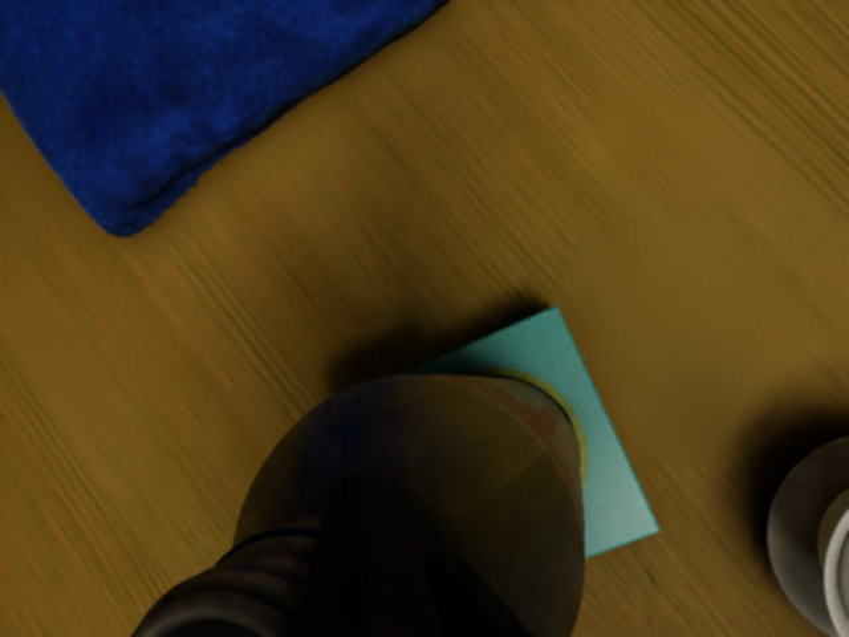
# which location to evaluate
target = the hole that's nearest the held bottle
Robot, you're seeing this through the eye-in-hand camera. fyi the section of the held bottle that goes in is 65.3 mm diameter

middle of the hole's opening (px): (497, 455)
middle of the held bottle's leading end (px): (498, 456)
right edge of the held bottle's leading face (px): (579, 460)
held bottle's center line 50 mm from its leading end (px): (479, 475)
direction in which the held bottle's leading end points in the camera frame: [0.26, 0.10, 0.96]
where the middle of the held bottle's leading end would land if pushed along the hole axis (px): (499, 453)
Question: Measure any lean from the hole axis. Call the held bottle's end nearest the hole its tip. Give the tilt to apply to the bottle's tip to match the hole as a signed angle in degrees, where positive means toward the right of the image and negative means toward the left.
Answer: -4.9°
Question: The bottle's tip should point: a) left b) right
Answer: a
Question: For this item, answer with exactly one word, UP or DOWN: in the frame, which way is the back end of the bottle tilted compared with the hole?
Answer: UP
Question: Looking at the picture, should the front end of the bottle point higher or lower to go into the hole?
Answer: higher
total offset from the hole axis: 1 mm
